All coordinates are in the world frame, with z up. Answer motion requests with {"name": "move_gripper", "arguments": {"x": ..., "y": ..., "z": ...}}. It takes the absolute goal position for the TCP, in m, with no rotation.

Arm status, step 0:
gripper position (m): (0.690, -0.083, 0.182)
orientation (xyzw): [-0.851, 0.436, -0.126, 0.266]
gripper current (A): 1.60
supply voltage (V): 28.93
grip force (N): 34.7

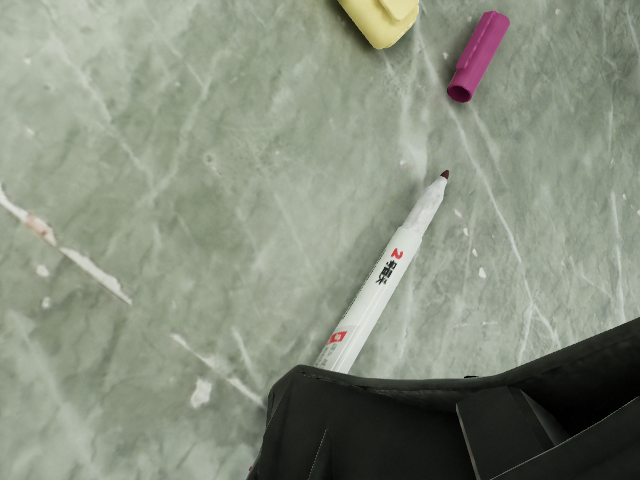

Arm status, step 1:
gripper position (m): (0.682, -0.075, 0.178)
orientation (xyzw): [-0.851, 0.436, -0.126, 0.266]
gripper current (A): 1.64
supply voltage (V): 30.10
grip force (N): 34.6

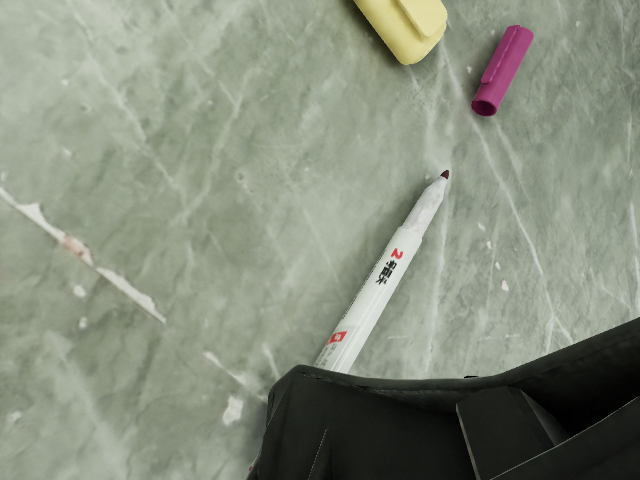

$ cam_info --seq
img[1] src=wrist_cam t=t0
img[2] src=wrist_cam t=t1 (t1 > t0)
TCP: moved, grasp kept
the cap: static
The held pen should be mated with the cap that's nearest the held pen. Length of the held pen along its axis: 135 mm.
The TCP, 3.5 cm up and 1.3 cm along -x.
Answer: {"name": "move_gripper", "arguments": {"x": 0.669, "y": -0.075, "z": 0.213}}
